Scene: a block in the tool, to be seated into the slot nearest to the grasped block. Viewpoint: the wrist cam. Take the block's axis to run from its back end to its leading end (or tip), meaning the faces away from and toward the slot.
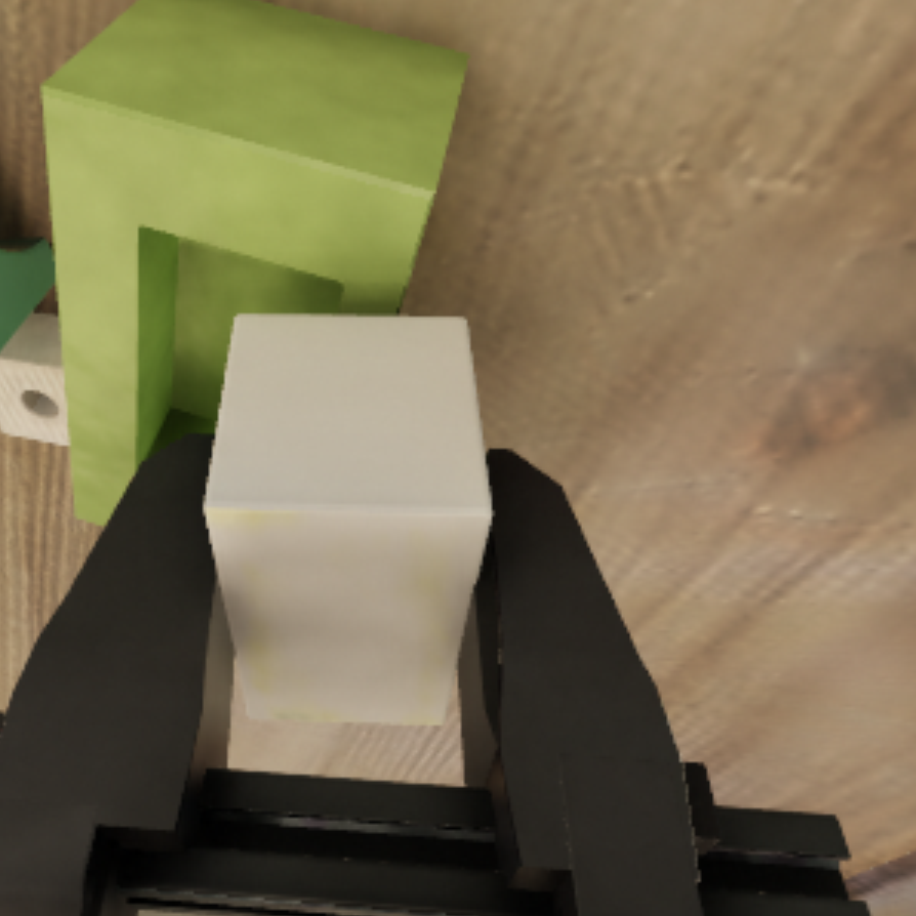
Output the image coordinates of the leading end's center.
(349, 448)
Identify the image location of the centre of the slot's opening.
(224, 393)
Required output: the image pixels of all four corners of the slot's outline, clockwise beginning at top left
(138, 224), (344, 283), (289, 522), (136, 474)
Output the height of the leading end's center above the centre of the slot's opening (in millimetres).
6.1 mm
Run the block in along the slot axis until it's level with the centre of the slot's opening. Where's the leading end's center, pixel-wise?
(357, 418)
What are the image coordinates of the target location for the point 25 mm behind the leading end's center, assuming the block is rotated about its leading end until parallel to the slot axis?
(307, 598)
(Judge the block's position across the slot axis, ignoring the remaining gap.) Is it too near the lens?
Yes
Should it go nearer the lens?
No
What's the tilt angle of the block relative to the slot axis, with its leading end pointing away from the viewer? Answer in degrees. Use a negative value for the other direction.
-1
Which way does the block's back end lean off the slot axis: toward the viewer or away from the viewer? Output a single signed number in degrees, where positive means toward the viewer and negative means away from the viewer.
-1
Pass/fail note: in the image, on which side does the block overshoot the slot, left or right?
Right
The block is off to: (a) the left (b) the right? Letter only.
b
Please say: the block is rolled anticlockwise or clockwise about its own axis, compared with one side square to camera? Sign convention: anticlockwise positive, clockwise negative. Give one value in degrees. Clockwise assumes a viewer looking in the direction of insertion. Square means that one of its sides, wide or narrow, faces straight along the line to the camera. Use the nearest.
0
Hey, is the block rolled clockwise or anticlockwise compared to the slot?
Anticlockwise
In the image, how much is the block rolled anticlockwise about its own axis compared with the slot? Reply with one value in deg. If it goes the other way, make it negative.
9
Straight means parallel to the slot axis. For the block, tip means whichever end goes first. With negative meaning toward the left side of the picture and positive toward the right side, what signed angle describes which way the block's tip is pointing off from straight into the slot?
-13°
